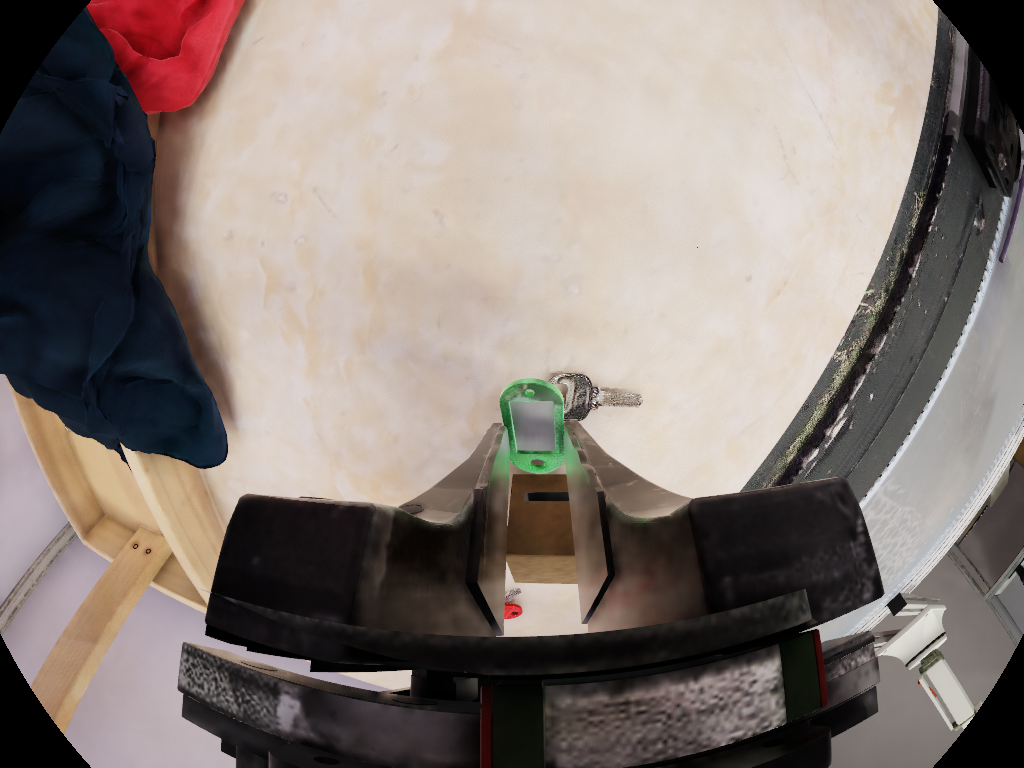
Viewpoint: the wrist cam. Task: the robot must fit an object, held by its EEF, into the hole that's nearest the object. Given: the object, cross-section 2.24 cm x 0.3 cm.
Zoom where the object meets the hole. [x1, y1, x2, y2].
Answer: [450, 330, 640, 520]
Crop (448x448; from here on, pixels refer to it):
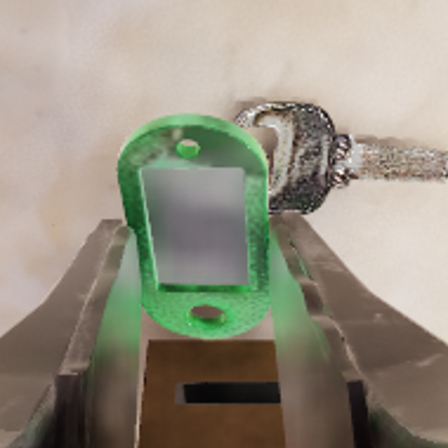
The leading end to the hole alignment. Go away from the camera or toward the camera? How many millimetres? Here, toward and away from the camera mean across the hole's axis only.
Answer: toward, 4 mm
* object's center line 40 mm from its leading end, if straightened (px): (190, 180)
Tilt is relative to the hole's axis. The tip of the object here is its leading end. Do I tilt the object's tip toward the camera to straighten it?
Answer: No.
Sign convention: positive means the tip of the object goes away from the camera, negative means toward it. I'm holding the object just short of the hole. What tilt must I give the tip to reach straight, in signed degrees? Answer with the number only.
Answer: 4
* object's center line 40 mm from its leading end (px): (191, 166)
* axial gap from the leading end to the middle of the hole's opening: 16 mm
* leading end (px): (208, 333)
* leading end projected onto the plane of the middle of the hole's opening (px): (214, 379)
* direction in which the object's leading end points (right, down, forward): [0.11, 0.76, 0.64]
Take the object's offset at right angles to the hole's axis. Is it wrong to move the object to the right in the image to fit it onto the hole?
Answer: No
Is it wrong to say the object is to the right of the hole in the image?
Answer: Yes
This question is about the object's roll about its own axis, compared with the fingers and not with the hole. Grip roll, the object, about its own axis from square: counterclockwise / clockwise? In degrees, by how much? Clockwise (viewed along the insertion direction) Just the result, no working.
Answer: clockwise, 7 deg
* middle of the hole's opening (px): (245, 392)
